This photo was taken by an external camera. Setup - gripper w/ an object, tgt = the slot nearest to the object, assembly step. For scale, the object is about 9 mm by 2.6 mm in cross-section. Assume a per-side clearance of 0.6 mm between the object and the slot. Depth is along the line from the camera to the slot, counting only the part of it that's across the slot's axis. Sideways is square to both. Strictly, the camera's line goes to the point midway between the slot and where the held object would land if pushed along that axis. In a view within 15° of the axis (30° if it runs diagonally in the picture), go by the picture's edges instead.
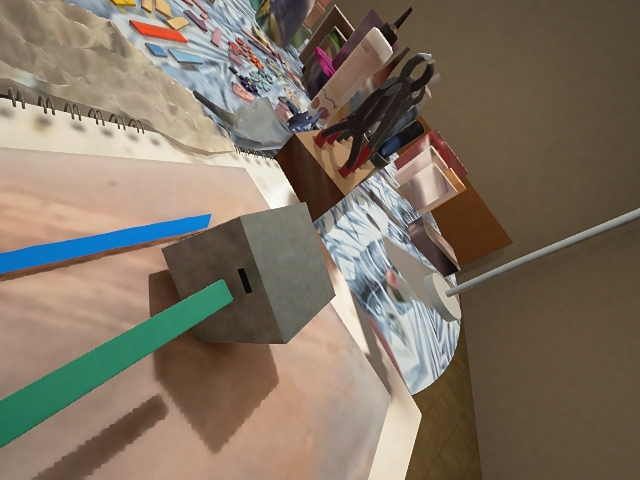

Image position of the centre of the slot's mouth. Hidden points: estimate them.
(244, 281)

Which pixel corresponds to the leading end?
(228, 289)

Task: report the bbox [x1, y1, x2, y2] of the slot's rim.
[237, 267, 252, 293]

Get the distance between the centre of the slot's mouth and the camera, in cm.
10.0 cm

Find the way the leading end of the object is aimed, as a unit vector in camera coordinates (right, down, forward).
[0.59, -0.36, 0.72]

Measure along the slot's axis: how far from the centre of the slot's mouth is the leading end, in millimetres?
6.4 mm

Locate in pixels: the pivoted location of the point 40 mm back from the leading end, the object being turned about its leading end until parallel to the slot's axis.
(89, 360)

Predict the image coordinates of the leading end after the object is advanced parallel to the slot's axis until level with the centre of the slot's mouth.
(241, 282)

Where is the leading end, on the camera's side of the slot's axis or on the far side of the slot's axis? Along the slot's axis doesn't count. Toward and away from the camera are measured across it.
far side

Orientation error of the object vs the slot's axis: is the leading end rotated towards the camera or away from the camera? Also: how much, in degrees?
towards, 10°

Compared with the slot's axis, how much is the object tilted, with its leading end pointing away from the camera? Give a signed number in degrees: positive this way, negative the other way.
-10

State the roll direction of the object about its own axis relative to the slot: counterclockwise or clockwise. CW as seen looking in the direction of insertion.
counterclockwise

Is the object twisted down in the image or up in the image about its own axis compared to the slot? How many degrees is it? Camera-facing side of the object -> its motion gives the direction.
up, 11°

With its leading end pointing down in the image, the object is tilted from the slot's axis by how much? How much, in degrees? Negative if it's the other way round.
-4

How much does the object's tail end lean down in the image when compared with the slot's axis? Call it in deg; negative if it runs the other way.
+4
